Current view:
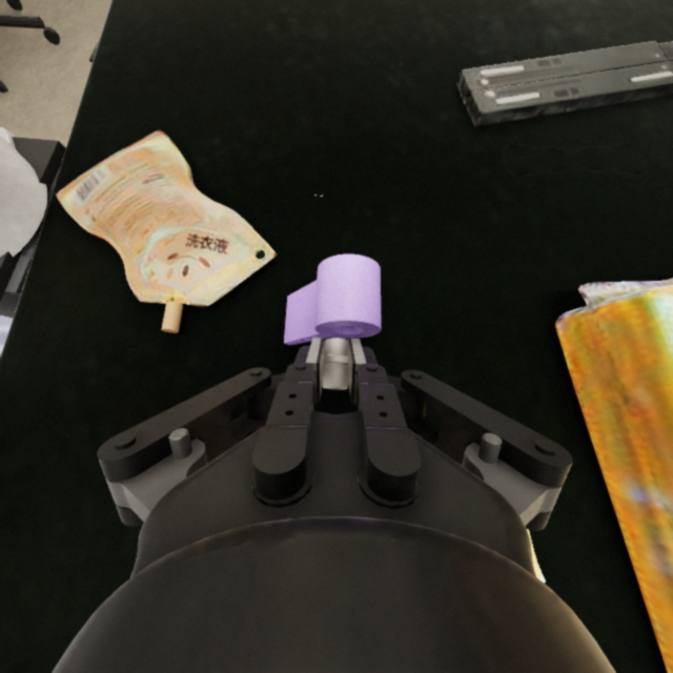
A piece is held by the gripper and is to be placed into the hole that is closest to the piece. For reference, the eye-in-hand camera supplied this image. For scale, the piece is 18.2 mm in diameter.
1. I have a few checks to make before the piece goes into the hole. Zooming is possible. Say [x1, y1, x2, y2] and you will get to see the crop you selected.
[270, 310, 380, 420]
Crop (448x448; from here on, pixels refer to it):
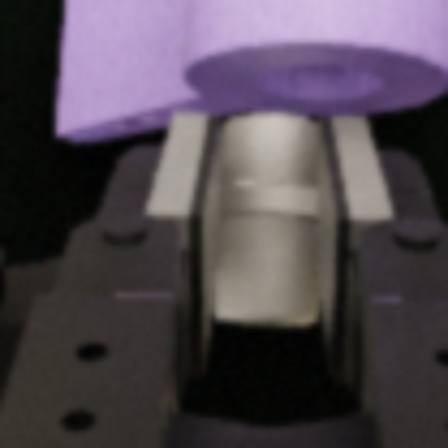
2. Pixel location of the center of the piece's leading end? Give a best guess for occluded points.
(272, 124)
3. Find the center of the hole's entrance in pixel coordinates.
(317, 83)
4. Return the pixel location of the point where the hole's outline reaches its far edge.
(315, 100)
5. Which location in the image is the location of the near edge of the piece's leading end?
(271, 111)
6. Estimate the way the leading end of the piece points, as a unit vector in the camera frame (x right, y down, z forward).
[0.03, -0.96, 0.26]
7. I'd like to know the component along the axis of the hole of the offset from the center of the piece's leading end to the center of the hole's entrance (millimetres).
6
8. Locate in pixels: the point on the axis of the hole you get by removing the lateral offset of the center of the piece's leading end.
(316, 122)
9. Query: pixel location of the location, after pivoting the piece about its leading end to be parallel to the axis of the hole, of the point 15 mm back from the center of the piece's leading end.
(269, 221)
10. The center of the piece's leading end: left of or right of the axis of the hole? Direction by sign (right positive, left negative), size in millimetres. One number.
-7
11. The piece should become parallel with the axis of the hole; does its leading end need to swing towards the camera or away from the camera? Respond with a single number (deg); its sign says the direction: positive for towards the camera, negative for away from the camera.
1
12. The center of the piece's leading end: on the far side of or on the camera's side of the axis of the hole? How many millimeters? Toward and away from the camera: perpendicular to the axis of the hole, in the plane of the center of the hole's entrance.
Unclear from this view: probably between 1 mm to the camera's side and 10 mm to the far side. A closer look or another angle would help.
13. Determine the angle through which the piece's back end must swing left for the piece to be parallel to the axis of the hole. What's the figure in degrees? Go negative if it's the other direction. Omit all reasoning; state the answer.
0
